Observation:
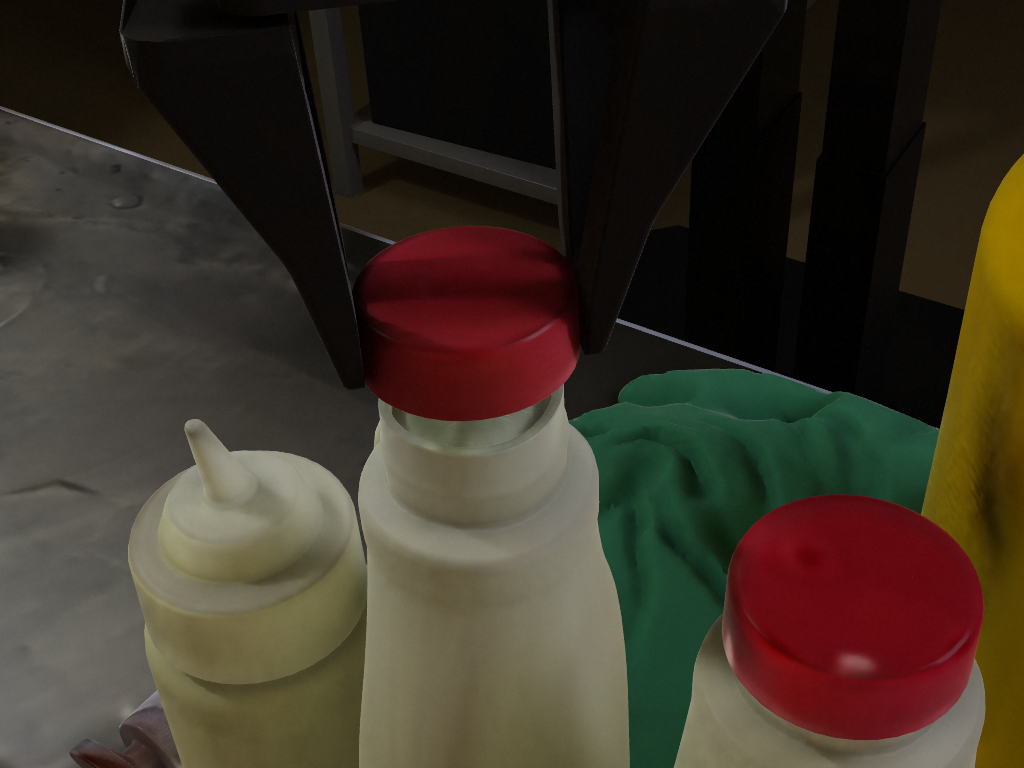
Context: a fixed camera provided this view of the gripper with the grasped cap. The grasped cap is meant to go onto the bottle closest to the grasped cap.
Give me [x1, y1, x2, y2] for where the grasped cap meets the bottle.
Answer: [330, 260, 710, 640]
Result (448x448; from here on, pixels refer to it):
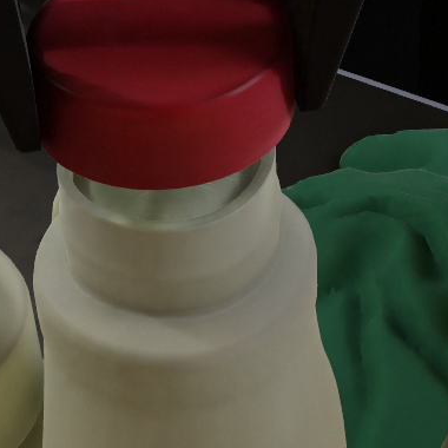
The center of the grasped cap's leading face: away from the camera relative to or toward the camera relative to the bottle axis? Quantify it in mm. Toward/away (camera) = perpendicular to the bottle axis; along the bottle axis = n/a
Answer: Toward, 3 mm
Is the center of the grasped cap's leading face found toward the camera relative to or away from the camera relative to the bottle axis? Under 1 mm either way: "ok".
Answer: Toward
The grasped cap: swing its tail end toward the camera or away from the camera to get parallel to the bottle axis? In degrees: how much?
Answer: Toward, 2°
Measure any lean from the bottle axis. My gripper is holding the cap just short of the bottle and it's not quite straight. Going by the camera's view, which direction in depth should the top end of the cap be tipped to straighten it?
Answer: Toward the camera
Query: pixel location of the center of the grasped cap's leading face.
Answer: (163, 105)
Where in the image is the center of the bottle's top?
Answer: (162, 152)
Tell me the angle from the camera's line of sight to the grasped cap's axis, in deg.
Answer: 53°
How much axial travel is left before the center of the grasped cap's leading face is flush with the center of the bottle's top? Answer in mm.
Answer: 12 mm
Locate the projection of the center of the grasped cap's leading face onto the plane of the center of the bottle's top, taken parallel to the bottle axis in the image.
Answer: (168, 167)
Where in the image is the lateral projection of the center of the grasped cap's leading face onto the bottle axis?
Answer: (157, 90)
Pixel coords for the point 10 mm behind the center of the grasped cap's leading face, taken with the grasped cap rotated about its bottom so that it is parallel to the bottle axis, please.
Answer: (159, 50)
